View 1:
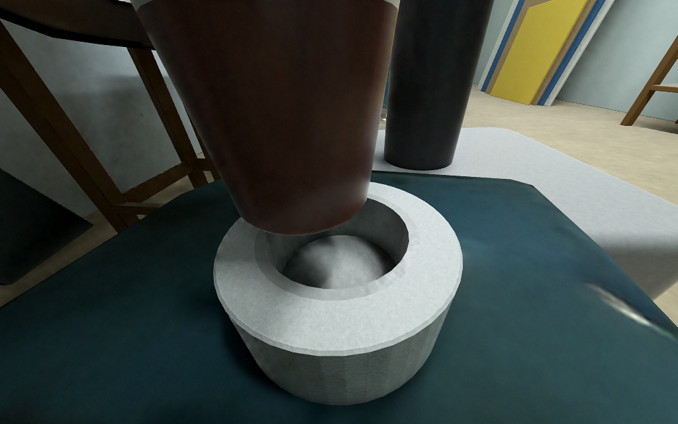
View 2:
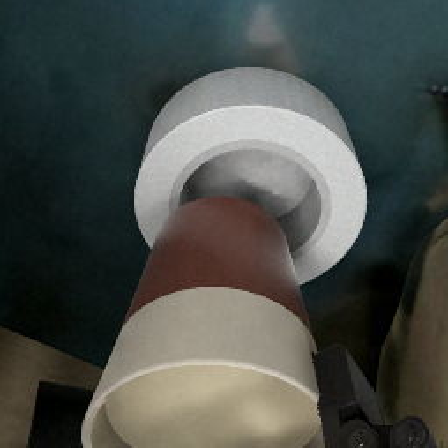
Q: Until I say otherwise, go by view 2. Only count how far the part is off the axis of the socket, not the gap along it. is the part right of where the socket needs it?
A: no
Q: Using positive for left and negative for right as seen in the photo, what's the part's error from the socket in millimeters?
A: +10 mm
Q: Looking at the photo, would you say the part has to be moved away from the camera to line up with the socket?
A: No
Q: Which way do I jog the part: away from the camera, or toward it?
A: toward
